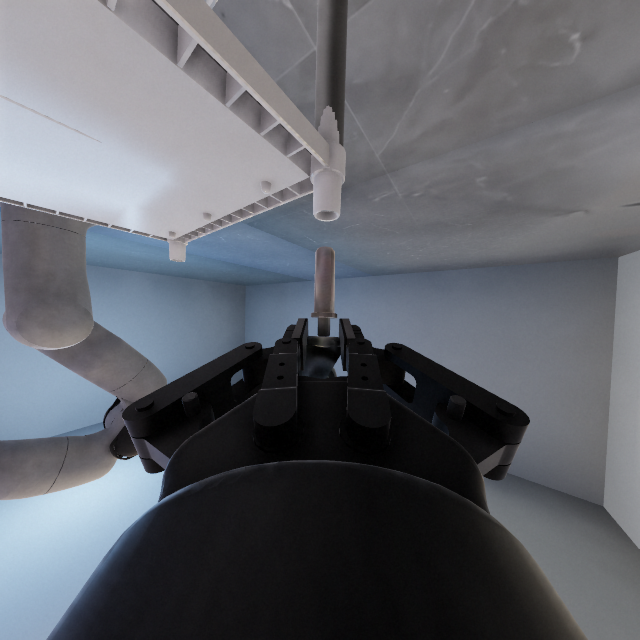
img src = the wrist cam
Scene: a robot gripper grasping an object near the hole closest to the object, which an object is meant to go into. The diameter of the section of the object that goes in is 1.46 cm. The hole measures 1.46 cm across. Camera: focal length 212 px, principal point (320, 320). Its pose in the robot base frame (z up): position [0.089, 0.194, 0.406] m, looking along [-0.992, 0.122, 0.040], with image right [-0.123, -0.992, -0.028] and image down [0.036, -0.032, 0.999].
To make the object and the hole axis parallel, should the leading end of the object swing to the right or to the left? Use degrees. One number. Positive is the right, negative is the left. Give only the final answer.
0

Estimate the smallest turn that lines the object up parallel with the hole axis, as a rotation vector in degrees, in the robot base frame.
[0, -5, 0]

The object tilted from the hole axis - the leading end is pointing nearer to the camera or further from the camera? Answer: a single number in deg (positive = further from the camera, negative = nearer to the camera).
5

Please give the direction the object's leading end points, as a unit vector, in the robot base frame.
[-0.09, 0.00, -1.00]

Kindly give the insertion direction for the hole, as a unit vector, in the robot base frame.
[0.00, 0.00, -1.00]

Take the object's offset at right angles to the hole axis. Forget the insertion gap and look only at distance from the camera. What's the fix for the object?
Move it away from the camera.

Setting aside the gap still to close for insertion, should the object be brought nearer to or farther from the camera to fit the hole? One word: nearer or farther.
farther

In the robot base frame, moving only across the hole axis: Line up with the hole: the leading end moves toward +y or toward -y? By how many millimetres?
0 mm

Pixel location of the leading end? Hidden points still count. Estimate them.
(325, 249)

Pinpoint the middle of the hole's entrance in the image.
(326, 215)

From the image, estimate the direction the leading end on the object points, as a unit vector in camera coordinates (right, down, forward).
[0.04, -1.00, 0.05]

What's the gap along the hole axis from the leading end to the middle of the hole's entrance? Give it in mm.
26 mm

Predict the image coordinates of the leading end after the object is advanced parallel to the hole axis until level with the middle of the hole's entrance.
(326, 214)

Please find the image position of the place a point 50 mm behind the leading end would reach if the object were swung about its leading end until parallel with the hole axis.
(323, 316)
